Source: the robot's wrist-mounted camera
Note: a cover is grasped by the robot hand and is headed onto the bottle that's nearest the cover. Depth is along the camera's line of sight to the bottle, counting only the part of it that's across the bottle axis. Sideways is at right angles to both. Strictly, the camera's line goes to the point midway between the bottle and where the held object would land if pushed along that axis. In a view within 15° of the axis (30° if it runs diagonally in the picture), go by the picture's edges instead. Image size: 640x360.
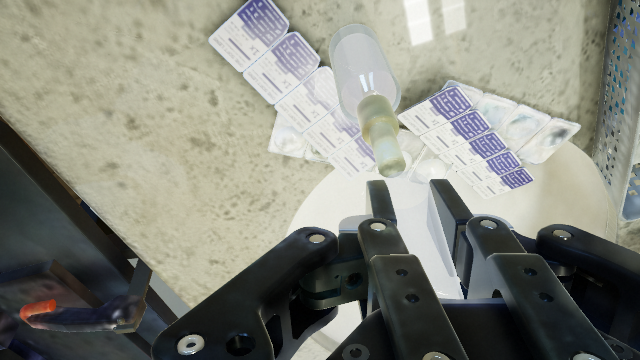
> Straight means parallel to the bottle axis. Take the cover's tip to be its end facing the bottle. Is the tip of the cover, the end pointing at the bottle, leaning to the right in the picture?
Yes

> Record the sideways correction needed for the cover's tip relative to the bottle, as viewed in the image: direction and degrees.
Left, 3°

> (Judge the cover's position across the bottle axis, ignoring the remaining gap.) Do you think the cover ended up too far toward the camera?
No

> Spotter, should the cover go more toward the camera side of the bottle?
Yes
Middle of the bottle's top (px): (392, 168)
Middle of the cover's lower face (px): (403, 190)
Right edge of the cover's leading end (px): (429, 183)
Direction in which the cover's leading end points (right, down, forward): [-0.01, -0.65, 0.76]
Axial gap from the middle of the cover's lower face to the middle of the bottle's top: 1.29 cm
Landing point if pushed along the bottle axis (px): (397, 170)
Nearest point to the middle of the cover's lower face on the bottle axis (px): (398, 188)
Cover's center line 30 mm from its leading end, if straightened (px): (421, 247)
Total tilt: 3°
